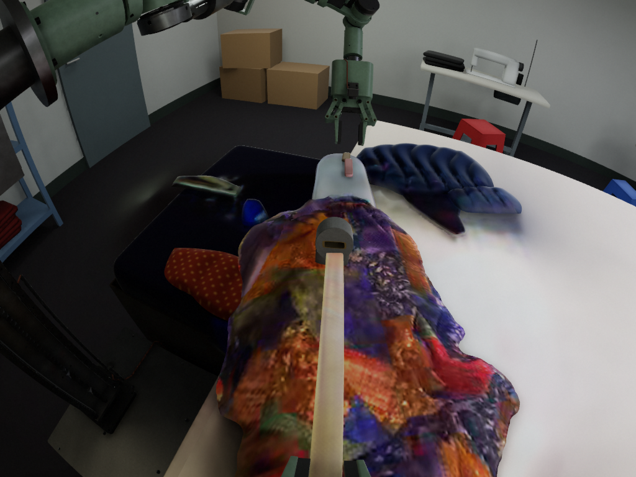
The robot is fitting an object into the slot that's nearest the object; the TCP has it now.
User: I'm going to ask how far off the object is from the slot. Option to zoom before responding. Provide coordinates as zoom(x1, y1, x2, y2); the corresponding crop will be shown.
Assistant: zoom(290, 210, 390, 310)
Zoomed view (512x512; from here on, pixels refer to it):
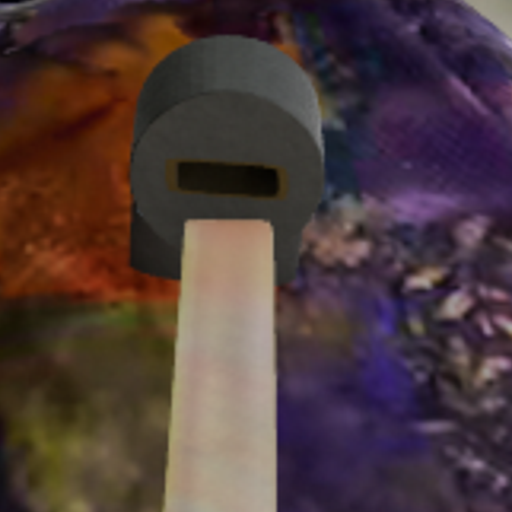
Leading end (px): [229, 223]
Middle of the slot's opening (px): [226, 179]
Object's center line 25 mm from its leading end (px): [227, 282]
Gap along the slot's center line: 28.6 mm
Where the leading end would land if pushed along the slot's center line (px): [230, 164]
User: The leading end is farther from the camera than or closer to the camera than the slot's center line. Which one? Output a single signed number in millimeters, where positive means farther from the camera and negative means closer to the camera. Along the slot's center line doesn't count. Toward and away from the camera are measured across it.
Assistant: -4.3
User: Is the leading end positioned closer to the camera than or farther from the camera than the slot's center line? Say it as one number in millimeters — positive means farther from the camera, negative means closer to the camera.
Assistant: -4.3
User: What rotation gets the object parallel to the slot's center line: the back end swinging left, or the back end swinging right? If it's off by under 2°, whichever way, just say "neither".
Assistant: neither
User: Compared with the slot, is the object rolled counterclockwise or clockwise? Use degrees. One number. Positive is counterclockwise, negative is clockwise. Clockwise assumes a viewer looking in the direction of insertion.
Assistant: 3
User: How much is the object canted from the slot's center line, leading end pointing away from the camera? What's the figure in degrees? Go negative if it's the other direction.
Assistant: -1
